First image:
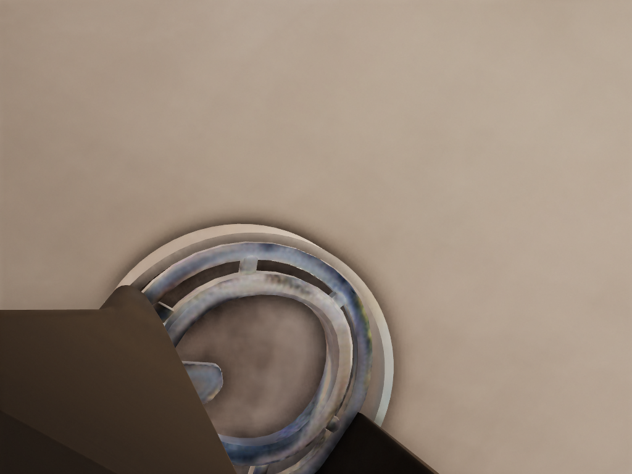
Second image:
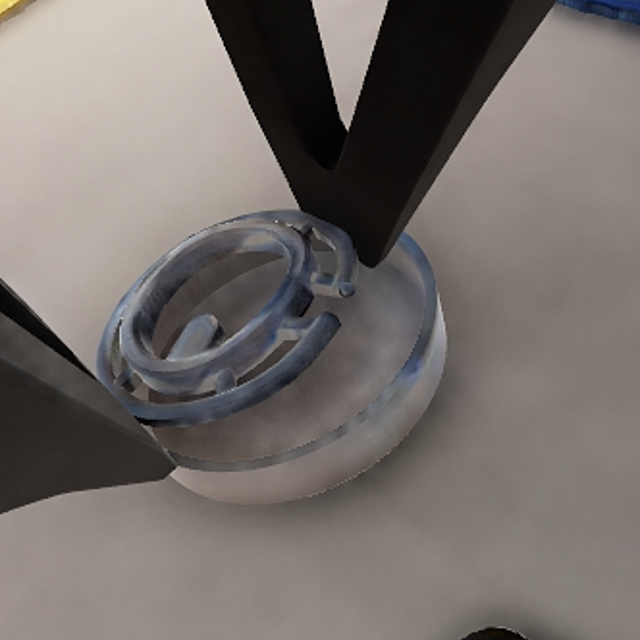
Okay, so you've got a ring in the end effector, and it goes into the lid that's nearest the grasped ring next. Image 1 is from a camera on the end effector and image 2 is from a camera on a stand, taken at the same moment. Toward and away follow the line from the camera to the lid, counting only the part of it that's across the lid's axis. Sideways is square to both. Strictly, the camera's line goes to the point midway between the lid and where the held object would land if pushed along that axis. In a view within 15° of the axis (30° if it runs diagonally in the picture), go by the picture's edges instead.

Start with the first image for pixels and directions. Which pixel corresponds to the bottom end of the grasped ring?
[245, 374]
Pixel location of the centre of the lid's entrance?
[247, 386]
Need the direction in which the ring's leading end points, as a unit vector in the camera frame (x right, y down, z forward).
[-0.33, -0.10, 0.94]
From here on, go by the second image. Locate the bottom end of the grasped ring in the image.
[232, 311]
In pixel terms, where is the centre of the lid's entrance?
[267, 324]
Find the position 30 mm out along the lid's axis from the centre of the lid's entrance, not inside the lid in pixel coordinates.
[160, 130]
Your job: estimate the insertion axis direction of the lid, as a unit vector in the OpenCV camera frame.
[0.25, 0.55, 0.80]
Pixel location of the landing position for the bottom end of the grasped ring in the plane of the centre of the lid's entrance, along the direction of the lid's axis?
[243, 330]
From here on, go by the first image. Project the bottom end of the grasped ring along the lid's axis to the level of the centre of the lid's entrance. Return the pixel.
[240, 365]
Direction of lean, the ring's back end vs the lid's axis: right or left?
right
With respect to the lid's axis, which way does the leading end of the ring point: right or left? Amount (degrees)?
left, 5 degrees
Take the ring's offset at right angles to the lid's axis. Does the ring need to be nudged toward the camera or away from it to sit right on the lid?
Away from it
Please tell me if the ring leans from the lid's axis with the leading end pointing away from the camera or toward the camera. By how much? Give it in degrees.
away, 4 degrees
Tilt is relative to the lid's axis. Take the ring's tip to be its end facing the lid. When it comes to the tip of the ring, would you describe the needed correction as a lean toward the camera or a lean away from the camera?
Toward
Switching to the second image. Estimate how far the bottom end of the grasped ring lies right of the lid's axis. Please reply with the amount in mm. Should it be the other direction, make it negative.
-3
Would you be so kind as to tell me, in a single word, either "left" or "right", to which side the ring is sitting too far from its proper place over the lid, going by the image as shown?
left
